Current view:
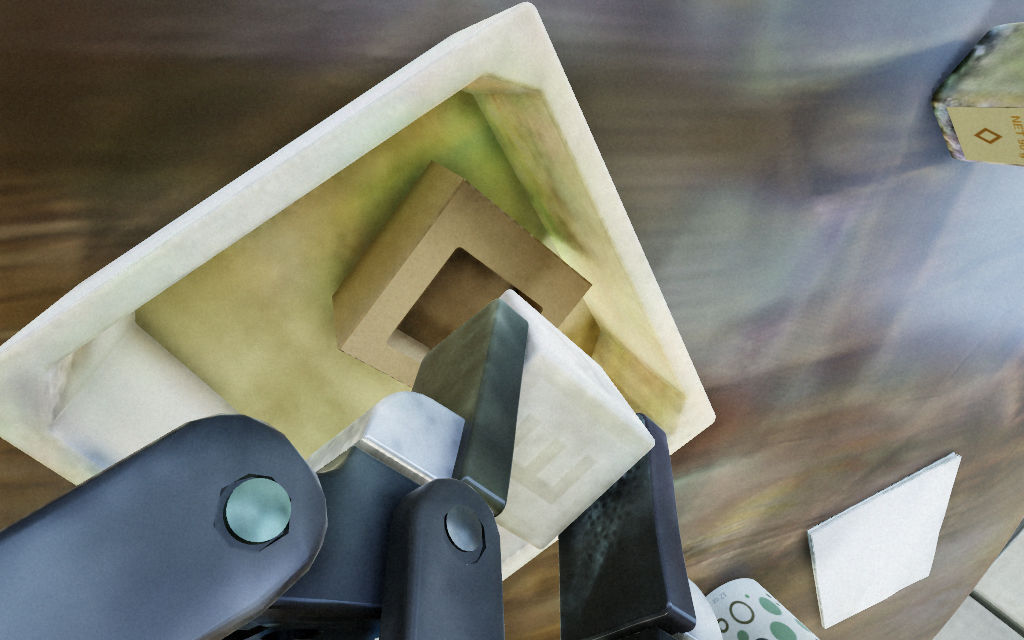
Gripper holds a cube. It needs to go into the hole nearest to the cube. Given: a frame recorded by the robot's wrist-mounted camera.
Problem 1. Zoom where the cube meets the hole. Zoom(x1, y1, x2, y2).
zoom(240, 160, 620, 540)
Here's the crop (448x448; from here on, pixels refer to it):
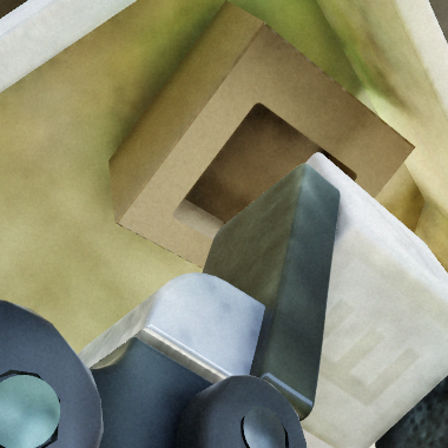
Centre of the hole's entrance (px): (268, 194)
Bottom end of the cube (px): (319, 255)
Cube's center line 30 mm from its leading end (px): (356, 354)
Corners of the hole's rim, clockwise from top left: (257, 100), (359, 175), (278, 276), (170, 215)
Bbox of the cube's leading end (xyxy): [204, 148, 427, 347]
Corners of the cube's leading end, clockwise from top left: (316, 148), (427, 243), (321, 347), (204, 267)
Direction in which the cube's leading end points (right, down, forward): [-0.18, -0.37, 0.91]
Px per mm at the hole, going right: 4.2
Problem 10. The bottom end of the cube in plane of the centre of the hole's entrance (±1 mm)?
No
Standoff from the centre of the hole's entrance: 31 mm
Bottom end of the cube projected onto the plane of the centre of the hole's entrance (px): (275, 192)
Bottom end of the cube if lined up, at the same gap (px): (311, 257)
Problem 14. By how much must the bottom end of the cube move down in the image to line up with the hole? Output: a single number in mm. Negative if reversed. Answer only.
0
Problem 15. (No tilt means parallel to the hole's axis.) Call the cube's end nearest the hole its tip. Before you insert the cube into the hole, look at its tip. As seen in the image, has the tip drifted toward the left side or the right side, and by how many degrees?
The right side, 9 degrees
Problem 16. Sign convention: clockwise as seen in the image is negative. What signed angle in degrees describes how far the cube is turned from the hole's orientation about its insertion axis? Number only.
-4
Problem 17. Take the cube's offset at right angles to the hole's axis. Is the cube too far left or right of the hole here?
right
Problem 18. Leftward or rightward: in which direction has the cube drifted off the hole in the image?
Rightward
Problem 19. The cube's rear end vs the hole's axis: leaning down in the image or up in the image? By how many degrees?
Up, 1 degree
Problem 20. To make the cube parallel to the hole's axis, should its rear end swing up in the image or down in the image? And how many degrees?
Down, 1 degree
